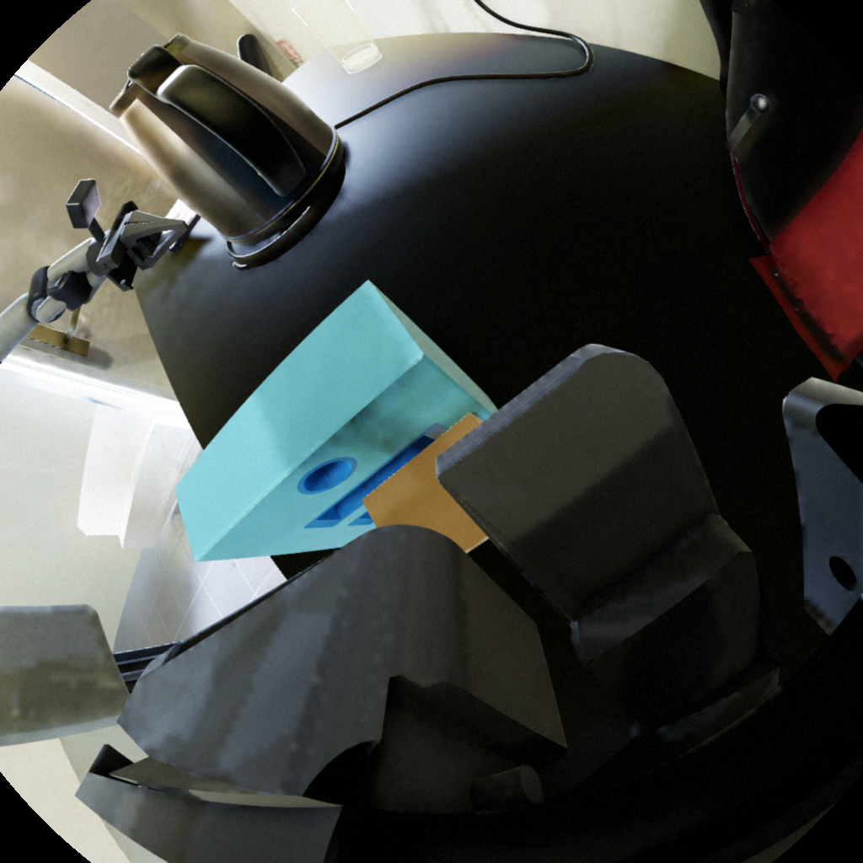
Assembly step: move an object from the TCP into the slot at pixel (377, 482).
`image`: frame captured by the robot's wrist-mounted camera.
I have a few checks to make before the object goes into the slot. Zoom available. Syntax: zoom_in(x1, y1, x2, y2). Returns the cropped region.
zoom_in(160, 300, 550, 690)
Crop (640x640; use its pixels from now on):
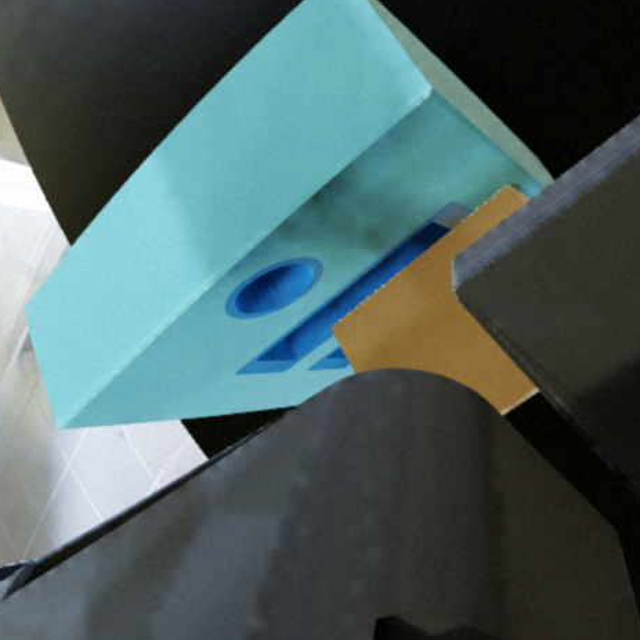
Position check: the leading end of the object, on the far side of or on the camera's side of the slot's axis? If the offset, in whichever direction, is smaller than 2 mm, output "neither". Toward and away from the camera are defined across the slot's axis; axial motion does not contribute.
camera's side
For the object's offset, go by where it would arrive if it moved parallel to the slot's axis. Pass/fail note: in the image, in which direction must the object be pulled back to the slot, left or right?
Left
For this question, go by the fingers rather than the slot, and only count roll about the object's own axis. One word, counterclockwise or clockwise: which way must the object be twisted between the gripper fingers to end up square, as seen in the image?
clockwise
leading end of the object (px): (426,262)
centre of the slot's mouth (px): (355,299)
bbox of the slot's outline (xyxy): [255, 221, 461, 361]
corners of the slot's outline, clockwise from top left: (255,361), (431,221), (461,233), (296,359)
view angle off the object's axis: 71°
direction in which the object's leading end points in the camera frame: [-0.52, -0.77, 0.37]
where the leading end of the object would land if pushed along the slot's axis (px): (420,252)
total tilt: 1°
